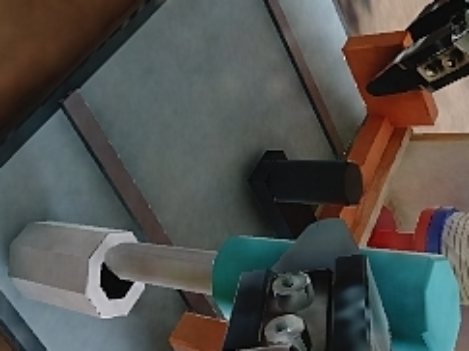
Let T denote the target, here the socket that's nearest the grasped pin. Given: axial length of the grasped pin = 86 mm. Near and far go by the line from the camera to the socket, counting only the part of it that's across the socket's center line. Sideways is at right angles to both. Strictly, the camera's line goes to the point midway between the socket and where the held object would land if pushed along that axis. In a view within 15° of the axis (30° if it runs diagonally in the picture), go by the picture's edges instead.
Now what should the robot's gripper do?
Move the grasped pin 4 mm toward the bottom of the picture and 6 mm away from the viewer. Then slide it straight in.

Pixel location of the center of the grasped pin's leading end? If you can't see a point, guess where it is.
(111, 257)

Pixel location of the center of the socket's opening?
(118, 273)

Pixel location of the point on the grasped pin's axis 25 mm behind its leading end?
(182, 268)

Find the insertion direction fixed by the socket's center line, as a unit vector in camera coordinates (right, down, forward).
[-0.73, 0.10, 0.68]

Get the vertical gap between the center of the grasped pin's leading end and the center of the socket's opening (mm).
3

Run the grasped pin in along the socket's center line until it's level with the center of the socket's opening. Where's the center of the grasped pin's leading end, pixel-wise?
(104, 256)

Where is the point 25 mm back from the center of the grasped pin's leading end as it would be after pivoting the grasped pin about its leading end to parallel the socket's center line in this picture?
(181, 270)

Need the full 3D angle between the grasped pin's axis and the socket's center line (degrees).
1

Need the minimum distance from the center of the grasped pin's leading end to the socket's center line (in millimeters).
7
